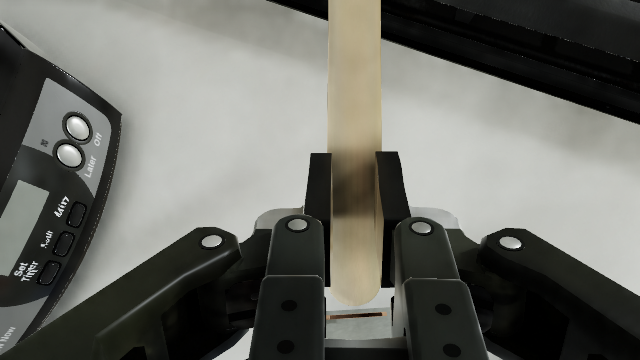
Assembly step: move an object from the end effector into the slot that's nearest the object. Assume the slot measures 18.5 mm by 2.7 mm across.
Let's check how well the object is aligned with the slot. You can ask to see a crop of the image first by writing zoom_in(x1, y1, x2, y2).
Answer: zoom_in(220, 100, 470, 350)
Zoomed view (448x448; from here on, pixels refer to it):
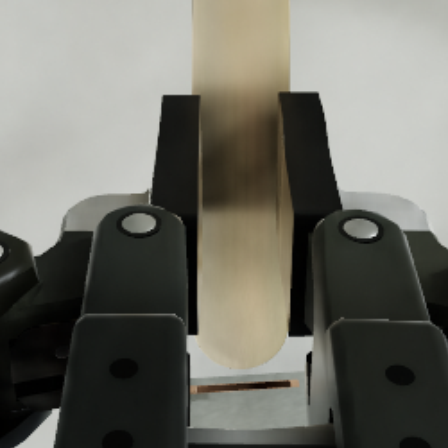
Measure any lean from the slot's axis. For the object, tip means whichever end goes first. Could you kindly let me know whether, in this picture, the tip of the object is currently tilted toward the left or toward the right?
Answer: The tip is tilted toward the left.
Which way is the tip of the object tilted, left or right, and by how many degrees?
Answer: Left, 4 degrees
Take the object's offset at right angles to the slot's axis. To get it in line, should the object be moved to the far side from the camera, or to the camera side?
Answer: To the far side from the camera, 5 mm.
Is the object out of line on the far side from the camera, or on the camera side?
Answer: On the camera side, 5 mm.
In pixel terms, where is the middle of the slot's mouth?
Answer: [243, 386]
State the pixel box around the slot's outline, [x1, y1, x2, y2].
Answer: [195, 380, 291, 393]
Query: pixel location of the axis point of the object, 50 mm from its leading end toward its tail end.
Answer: [241, 107]
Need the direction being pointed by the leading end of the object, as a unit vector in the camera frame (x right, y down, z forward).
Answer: [0.01, 0.97, 0.26]
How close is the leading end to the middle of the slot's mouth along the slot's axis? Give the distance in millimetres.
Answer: 7 mm
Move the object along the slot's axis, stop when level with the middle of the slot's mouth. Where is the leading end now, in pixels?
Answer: [242, 400]
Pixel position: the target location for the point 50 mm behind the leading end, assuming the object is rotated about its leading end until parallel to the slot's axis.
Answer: [220, 107]
